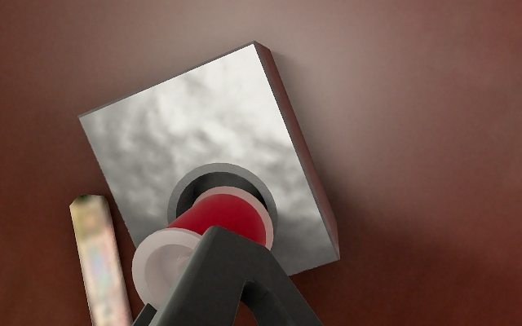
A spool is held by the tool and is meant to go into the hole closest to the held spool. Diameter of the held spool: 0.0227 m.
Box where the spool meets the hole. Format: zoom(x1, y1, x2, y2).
zoom(160, 136, 350, 326)
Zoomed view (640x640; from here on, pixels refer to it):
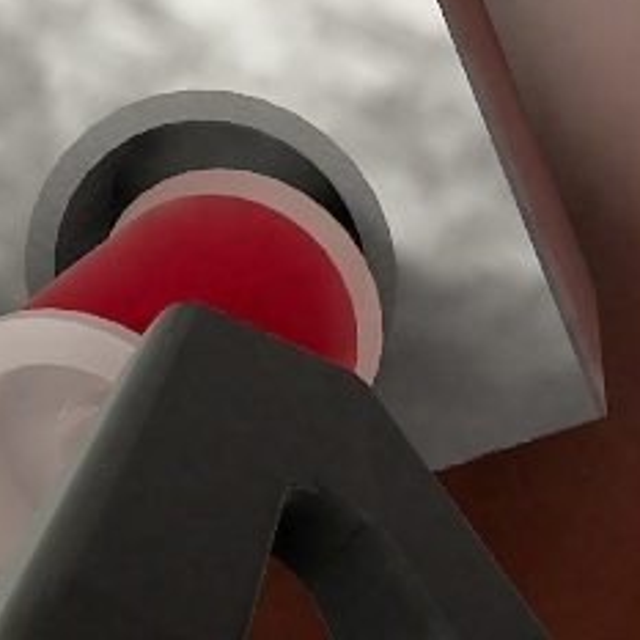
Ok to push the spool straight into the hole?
Not yet. Swing the spool's tail end 11° right and 7° up in the image, pivoting on its leading end. Move the spool 4 mm left and 1 mm up in the image. Then slide it straight in.
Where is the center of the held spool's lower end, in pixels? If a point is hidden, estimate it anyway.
[241, 309]
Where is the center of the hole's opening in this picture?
[208, 276]
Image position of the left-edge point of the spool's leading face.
[103, 291]
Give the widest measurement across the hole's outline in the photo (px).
319
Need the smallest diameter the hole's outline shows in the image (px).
300
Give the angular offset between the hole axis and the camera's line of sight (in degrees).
20
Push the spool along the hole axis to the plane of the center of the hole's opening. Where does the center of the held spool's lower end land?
[252, 290]
